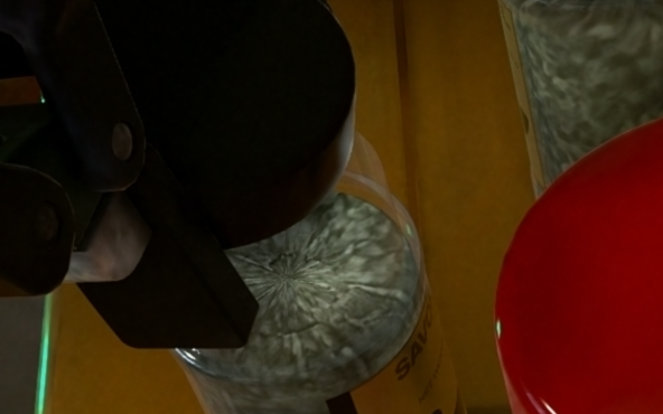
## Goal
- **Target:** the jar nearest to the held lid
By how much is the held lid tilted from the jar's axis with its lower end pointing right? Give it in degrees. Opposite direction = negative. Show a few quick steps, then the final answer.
Lower end at [201, 127]
10 mm back along its center line: [198, 83]
If it were straight, that would be at [182, 80]
The difference has a component of 14.2 px right
At about 7.02 px/mm, that's 14.2 / 7.02 = 2.0 mm
Its upper end leans asin(2.0 / 10) = 12° that way, so its lower end points left
=> -12
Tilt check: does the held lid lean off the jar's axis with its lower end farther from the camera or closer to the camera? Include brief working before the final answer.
Lower end at [201, 127]
10 mm back along its center line: [198, 83]
If it were straight, that would be at [182, 80]
The difference has a component of 7.5 px closer to the camera
At about 4.7 px/mm, that's 7.5 / 4.7 = 1.6 mm
Its upper end leans asin(1.6 / 10) = 9° that way, so its lower end points farther from the camera
=> Farther
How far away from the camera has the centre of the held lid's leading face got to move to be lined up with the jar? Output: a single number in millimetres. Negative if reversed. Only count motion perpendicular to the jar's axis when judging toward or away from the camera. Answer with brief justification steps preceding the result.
Lower end at [201, 127], jar at [281, 264]
Gap along the axis ≈ 31.3 mm
Pushed straight on, it lands at [255, 259]
Its miss has a component of 14.2 px farther from the camera
Scale that way ≈ 4.67 px/mm
Offset = 14.2 / 4.67 = 3.0 mm
=> -3.0
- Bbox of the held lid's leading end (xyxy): [49, 14, 353, 252]
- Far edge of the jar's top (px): [244, 173]
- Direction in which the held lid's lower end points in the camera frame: [0.02, 0.56, 0.83]
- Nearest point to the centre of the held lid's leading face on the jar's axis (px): [229, 131]
